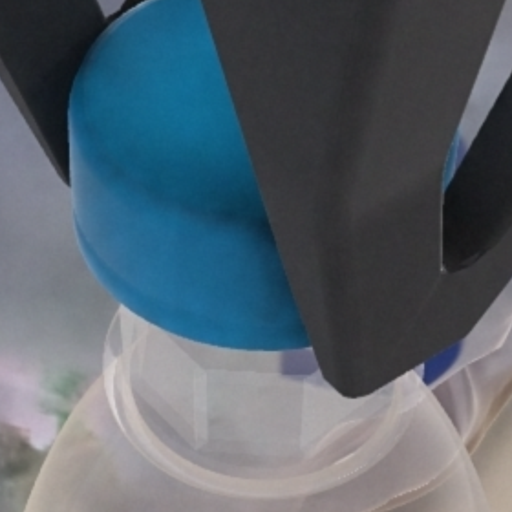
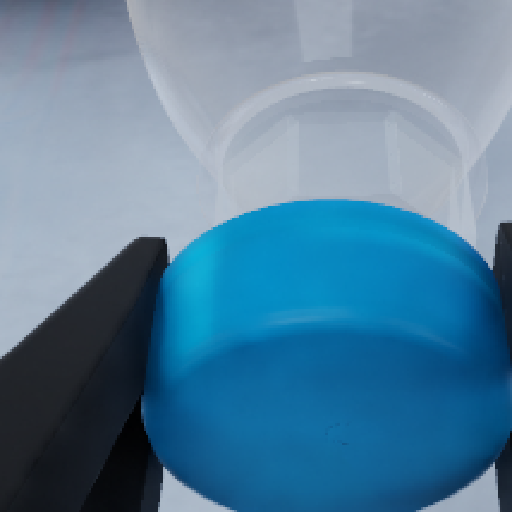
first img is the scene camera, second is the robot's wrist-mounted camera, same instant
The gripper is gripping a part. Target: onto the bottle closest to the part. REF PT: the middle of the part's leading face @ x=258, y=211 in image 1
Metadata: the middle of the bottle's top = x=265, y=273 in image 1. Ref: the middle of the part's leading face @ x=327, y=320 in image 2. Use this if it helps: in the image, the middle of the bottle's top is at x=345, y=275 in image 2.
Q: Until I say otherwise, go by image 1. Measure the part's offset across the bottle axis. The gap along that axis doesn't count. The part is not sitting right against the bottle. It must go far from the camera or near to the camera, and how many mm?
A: Near to the camera, by 2 mm.

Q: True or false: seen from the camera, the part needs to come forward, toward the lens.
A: True

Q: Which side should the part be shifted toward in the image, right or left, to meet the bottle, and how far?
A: Right, 1 mm

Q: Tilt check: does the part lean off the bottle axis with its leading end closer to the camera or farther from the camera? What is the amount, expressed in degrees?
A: 1° closer

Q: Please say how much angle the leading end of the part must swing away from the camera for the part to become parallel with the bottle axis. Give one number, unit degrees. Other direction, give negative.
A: 1

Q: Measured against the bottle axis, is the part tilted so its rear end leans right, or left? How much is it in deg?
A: 2° right

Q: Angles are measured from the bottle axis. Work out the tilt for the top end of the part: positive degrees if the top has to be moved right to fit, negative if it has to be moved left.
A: -2°
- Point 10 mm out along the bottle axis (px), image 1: x=267, y=197
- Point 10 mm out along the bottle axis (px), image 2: x=347, y=353
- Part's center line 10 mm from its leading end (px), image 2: x=328, y=401
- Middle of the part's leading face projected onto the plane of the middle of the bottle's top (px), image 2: x=327, y=272
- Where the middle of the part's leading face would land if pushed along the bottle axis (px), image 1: x=257, y=259
